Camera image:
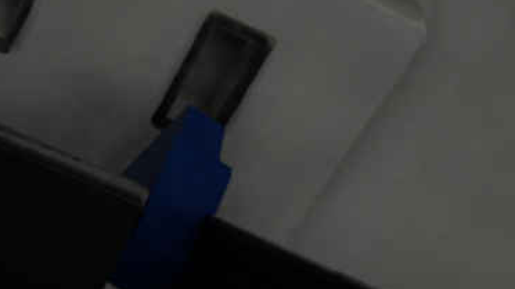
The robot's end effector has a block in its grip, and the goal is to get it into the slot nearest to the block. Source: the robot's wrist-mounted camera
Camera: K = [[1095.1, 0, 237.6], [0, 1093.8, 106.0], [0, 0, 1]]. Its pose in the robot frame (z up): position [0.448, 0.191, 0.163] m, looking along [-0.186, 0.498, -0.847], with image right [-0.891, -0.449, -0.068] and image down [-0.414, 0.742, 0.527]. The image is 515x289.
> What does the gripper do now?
Swing the block's back end 4° closer to the camera, pivoting on its leading end. Turn it 11° counterclockwise, as seen from its back end. Move the block 4 mm right and 7 mm closer to the camera. Then slide it straight in.
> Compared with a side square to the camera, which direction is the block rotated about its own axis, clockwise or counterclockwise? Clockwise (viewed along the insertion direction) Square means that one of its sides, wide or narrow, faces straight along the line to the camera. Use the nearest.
Clockwise
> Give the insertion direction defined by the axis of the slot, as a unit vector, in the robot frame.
[0.00, 0.00, -1.00]
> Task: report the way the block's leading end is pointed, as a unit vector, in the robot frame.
[0.00, -0.08, -1.00]
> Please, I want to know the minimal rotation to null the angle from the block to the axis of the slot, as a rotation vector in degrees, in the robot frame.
[4, 0, 0]
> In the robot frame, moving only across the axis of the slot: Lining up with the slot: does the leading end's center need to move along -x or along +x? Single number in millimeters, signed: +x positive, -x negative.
-2
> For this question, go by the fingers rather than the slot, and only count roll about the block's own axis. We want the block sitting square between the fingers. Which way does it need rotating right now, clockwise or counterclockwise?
It needs rotating counterclockwise, by 13°.
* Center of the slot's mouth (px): (211, 83)
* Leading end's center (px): (171, 152)
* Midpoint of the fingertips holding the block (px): (161, 222)
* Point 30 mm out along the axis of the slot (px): (191, 196)
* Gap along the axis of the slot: 11 mm
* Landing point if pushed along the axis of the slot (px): (180, 112)
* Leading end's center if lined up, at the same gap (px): (204, 122)
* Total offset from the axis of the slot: 8 mm
